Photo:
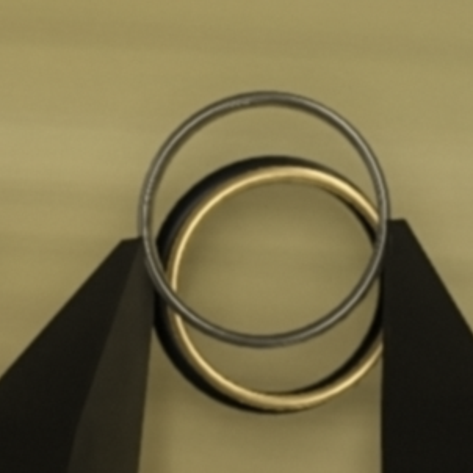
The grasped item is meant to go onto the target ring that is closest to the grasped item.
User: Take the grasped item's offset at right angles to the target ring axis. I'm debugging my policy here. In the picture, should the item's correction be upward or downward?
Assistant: Downward

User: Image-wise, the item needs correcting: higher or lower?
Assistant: Lower

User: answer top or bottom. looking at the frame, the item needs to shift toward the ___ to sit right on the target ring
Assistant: bottom
